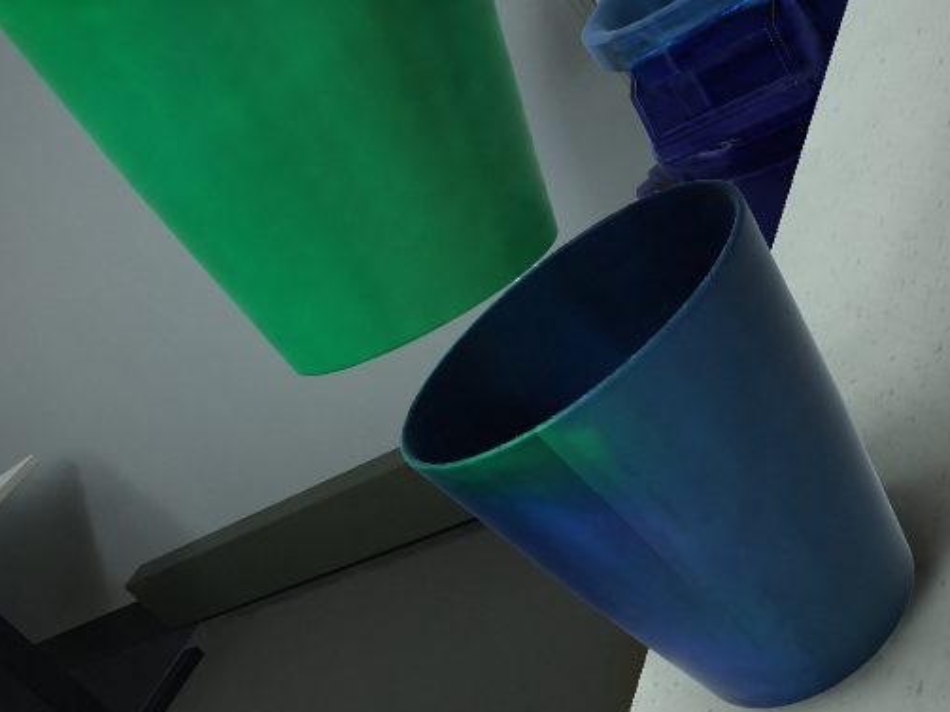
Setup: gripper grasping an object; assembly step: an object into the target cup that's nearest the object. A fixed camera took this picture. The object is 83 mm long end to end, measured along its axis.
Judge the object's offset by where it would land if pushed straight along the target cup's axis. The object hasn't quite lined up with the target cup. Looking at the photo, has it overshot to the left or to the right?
It has overshot to the left.
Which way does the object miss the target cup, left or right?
left
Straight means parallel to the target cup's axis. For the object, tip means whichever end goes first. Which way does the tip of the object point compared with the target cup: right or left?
Left
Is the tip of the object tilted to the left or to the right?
The tip is tilted to the left.
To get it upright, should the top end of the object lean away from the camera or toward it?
toward
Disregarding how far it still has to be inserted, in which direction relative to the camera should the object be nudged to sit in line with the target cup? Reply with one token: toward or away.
away
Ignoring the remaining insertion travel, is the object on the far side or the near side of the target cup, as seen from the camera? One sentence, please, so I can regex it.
It is on the near side.
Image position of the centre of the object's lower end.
(425, 298)
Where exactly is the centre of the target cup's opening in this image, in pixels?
(560, 316)
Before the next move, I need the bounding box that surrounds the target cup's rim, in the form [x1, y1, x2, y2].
[405, 183, 734, 462]
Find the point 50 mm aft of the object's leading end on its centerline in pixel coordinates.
(278, 28)
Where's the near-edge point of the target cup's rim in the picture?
(616, 368)
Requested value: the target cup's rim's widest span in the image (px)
412 px
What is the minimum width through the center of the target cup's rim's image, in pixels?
129 px
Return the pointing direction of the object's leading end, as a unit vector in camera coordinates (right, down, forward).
[0.46, 0.85, 0.27]
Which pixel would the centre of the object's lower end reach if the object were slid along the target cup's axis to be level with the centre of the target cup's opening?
(503, 388)
